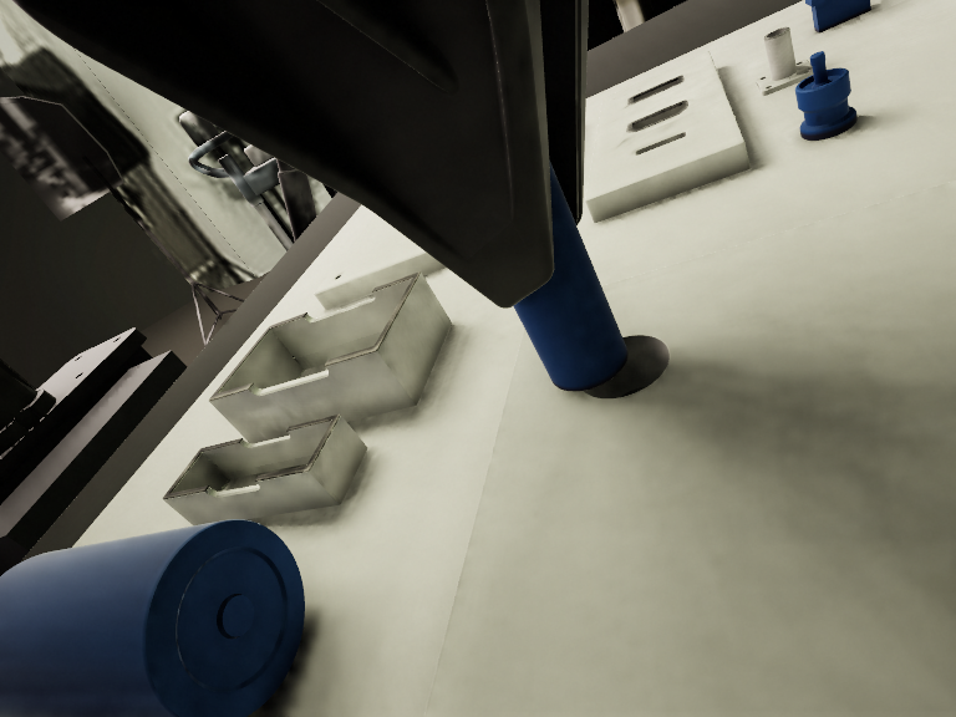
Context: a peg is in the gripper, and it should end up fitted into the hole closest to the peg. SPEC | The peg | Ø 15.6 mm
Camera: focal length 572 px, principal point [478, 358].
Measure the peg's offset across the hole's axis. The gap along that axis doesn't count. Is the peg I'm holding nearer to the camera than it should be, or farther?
It's farther than it should be.
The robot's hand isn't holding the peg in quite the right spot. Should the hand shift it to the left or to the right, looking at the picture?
It should shift it to the right.
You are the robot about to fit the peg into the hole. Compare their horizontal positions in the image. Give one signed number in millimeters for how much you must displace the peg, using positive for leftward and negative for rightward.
-6 mm
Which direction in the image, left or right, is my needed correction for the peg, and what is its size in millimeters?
Right, 6 mm
